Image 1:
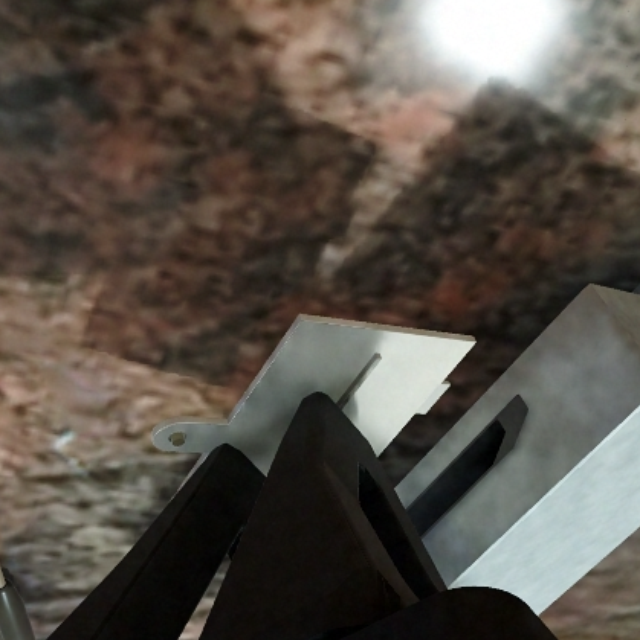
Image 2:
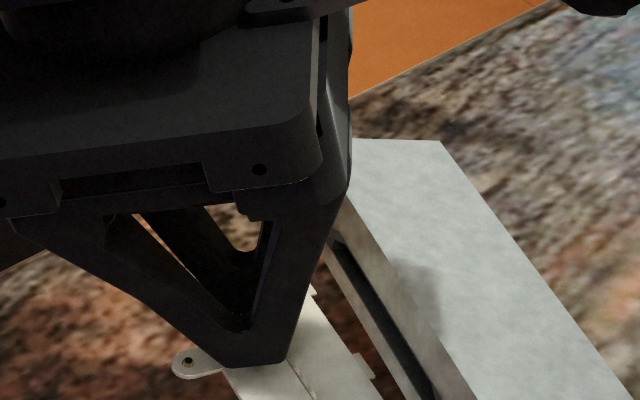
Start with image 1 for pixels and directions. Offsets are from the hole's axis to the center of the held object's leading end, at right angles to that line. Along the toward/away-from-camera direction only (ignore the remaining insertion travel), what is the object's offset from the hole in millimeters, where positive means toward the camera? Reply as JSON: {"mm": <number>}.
{"mm": 3}

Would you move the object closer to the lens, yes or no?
No

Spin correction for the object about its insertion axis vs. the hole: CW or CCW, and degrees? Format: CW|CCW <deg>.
CCW 4

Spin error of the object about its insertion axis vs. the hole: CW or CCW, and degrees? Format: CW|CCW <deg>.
CW 4

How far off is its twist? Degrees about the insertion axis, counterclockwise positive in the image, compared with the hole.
-4

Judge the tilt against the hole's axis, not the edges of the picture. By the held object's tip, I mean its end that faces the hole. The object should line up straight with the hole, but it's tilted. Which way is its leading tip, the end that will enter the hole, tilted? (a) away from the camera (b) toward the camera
b

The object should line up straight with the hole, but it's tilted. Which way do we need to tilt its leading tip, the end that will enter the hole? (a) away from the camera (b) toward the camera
a

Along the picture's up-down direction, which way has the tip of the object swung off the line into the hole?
Downward

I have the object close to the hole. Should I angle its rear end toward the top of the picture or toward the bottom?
Bottom

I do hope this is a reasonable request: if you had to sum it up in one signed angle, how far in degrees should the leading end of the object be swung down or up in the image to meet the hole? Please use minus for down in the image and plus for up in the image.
+2°

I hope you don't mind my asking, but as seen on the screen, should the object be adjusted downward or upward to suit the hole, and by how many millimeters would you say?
Downward, 16 mm

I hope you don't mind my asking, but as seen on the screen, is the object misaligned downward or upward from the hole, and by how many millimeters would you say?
Upward, 16 mm
